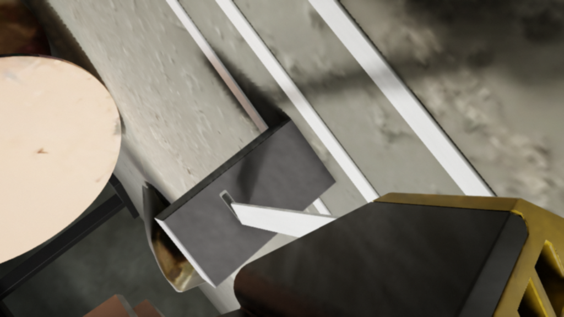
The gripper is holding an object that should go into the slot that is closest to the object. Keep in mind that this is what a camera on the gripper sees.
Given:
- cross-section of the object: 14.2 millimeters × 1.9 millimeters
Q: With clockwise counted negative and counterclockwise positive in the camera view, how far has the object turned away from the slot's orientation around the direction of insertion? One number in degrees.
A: -7°

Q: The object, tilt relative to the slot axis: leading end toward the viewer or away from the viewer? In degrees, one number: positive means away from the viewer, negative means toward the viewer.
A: -5

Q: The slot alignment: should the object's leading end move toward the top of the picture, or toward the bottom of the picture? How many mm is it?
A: 4.2 mm up

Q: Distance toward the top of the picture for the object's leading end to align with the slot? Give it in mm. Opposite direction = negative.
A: +4.2

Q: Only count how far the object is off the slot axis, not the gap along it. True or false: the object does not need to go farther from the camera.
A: True

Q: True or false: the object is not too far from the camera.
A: False

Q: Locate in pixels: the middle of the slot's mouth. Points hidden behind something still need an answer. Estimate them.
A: (232, 205)

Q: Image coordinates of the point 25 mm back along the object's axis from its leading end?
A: (254, 216)

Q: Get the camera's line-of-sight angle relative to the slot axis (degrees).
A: 15

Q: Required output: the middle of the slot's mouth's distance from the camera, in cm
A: 29.5 cm

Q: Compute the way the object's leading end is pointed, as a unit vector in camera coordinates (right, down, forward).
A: [-0.44, 0.03, 0.90]

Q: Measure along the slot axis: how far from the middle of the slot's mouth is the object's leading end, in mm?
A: 4.2 mm

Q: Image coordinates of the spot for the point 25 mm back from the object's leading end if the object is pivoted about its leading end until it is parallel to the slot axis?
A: (250, 215)

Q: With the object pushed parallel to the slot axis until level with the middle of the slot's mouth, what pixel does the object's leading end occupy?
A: (235, 213)
